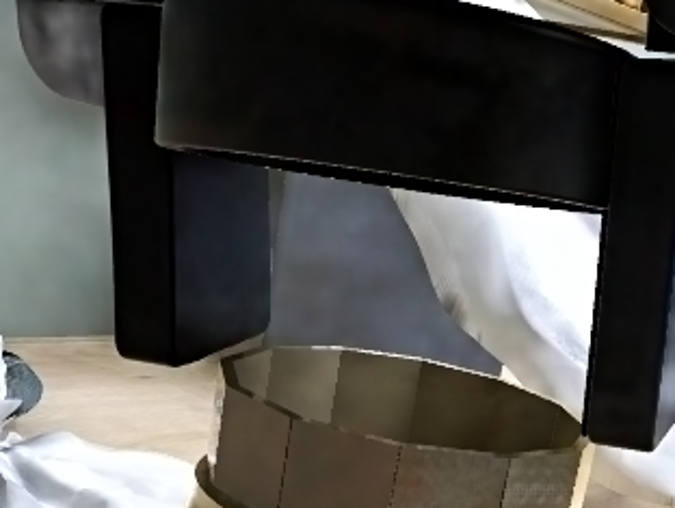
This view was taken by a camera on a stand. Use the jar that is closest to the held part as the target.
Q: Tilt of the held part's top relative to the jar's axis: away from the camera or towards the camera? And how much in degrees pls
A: away, 5°

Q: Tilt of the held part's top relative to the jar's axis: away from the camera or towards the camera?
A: away

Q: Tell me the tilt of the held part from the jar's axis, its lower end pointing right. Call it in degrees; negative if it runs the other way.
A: 4
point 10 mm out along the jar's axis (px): (428, 308)
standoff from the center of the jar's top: 22.5 mm
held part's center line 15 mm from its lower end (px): (417, 36)
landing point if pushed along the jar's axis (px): (367, 395)

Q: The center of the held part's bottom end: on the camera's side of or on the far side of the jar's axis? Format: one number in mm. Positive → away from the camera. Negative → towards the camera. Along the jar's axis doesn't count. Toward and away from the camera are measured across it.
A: -3.8

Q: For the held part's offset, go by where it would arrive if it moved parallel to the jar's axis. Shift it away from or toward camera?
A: Away
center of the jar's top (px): (413, 395)
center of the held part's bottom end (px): (402, 188)
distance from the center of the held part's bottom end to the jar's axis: 6.2 mm
